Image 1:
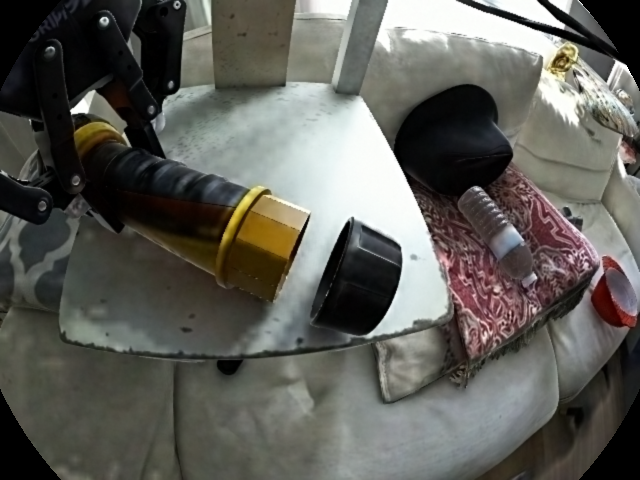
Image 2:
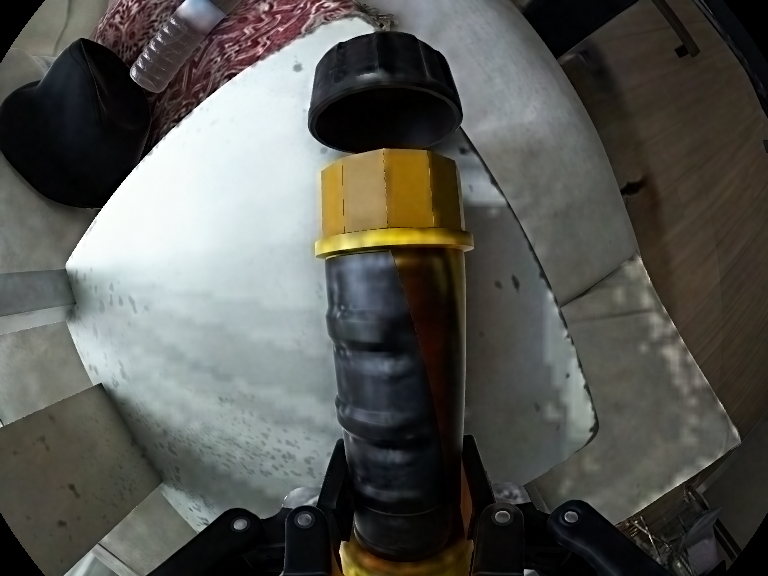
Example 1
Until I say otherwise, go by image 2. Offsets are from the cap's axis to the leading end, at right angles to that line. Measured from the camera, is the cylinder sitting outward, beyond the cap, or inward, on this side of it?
Outward
